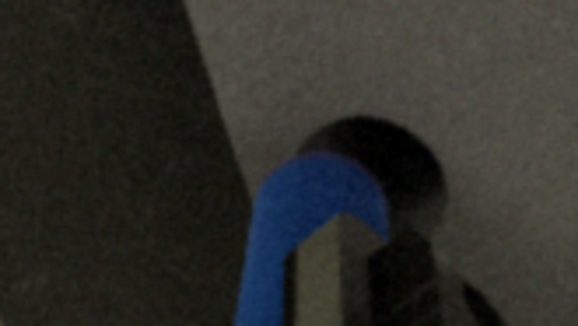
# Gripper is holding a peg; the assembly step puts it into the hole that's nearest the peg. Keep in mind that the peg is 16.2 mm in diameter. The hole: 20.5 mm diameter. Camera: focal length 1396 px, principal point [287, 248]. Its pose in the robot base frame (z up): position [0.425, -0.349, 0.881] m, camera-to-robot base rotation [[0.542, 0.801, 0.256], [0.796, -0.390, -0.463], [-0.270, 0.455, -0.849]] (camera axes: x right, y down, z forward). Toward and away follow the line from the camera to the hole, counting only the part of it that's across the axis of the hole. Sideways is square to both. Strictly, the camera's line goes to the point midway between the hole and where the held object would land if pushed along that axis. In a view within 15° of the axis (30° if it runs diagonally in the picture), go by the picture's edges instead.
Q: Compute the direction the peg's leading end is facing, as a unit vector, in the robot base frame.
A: [-0.14, -0.18, -0.97]
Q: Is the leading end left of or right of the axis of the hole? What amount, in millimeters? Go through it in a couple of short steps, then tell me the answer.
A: Leading end at [320, 210], hole at [367, 191]
Gap along the axis ≈ 10.3 mm
Pushed straight in, it lands at [340, 175]
Its miss has a component of 31.1 px left
Scale that way ≈ 7.88 px/mm
Offset = 31.1 / 7.88 = 3.9 mm
=> 3.9 mm left
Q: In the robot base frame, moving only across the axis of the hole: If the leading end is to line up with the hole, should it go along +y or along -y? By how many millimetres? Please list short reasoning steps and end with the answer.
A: Move right ≈ 3.9 mm, along [0.86, 0.52, 0.00]
Move farther from the camera ≈ 0.2 mm, along [0.52, -0.86, 0.00]
y: 3.9 × 0.52 + 0.2 × -0.86 = 1.9 mm
=> 1.9 mm +y
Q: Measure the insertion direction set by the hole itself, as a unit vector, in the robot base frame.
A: [0.00, 0.00, -1.00]
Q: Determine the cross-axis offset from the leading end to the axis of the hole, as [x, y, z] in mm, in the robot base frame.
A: [3.5, 1.9, 0.0]
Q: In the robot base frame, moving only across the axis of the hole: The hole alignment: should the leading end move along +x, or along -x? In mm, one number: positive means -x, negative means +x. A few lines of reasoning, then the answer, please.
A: Move right ≈ 3.9 mm, along [0.86, 0.52, 0.00]
Move farther from the camera ≈ 0.2 mm, along [0.52, -0.86, 0.00]
x: 3.9 × 0.86 + 0.2 × 0.52 = 3.5 mm
=> -3.5
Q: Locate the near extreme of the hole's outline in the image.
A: [403, 127]
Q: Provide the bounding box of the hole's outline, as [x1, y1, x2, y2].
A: [290, 116, 447, 262]
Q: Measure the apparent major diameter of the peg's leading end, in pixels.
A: 133
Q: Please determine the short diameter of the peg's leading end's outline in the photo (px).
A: 118
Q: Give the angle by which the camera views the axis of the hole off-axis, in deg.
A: 28
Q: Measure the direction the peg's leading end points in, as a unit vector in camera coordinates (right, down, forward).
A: [0.05, -0.48, 0.87]
